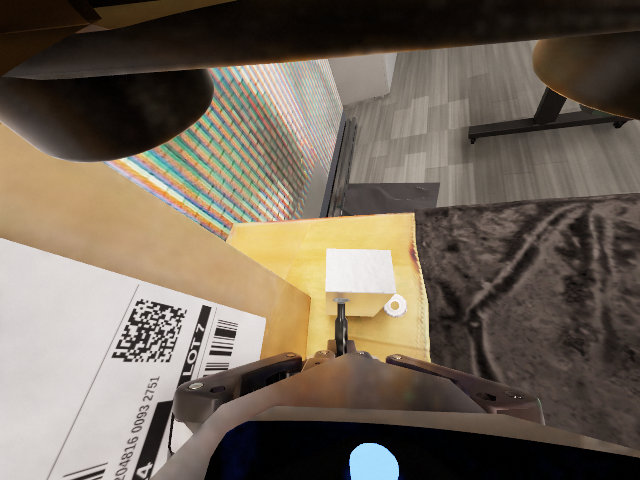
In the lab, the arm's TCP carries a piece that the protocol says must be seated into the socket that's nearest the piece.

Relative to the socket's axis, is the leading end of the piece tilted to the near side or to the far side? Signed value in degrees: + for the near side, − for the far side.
26
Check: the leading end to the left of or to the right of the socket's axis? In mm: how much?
0 mm
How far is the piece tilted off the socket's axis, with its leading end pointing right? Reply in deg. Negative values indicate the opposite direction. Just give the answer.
1
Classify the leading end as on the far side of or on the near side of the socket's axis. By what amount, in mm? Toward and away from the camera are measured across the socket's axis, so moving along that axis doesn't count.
Can't tell exactly from this view: probably between 6 mm to the near side and 6 mm to the far side. A closer look or another angle would help.
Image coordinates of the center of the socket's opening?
(341, 300)
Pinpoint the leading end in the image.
(341, 303)
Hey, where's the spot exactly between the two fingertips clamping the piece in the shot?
(341, 353)
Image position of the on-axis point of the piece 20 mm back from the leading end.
(341, 330)
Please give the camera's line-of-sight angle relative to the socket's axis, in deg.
75
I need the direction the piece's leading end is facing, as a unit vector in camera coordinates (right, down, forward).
[0.01, -1.00, 0.07]
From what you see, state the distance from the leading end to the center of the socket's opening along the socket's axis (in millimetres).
2
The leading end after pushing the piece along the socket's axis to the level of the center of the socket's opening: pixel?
(341, 300)
